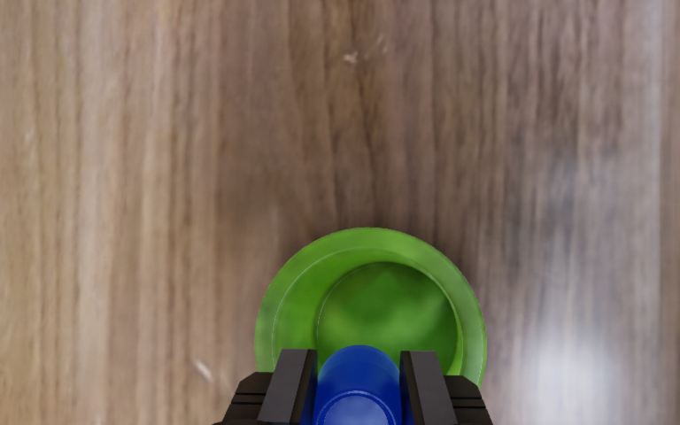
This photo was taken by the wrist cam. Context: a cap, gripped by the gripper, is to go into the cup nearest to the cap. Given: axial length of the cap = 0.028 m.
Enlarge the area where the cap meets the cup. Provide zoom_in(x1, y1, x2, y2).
zoom_in(190, 45, 570, 425)
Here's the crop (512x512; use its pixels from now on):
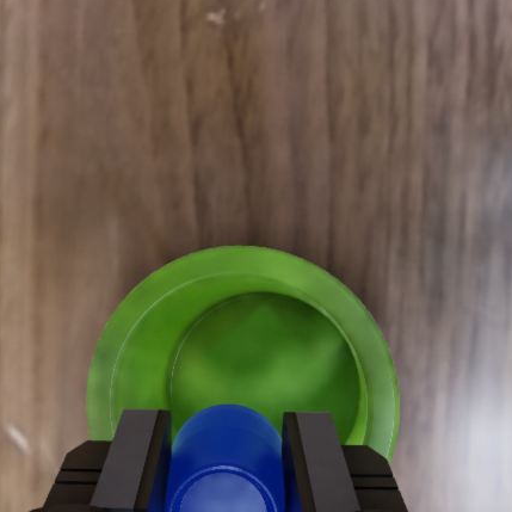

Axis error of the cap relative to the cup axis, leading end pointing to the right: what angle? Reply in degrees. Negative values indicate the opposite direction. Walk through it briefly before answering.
Leading end at (228, 460)
20 mm back along its center line: (224, 501)
If it were straight, that would be at (206, 480)
The difference has a component of 17.5 px to the right
At about 6.99 px/mm, that's 17.5 / 6.99 = 2.5 mm
Its back end leans asin(2.5 / 20) = 7° that way, so its leading end points to the left
Answer: -7

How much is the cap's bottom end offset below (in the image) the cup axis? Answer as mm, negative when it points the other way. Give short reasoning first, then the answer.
Leading end at (228, 460), cup at (238, 404)
Gap along the axis ≈ 2.6 mm
Pushed straight in, it lands at (230, 457)
Its miss has a component of 54.1 px toward the bottom of the picture
Scale that way ≈ 6.23 px/mm
Offset = 54.1 / 6.23 = 8.7 mm
Answer: +8.7

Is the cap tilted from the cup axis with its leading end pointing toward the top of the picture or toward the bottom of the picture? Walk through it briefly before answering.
Leading end at (228, 460)
20 mm back along its center line: (224, 501)
If it were straight, that would be at (206, 480)
The difference has a component of 21.1 px toward the bottom of the picture
At about 7.2 px/mm, that's 21.1 / 7.2 = 2.9 mm
Its back end leans asin(2.9 / 20) = 8° that way, so its leading end points toward the top of the picture
Answer: up

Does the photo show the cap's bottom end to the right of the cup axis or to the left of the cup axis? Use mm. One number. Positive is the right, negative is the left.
-1.2

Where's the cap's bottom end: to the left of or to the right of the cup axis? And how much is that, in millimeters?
left, 1.2 mm
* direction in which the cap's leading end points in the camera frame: [0.05, -0.07, 1.00]
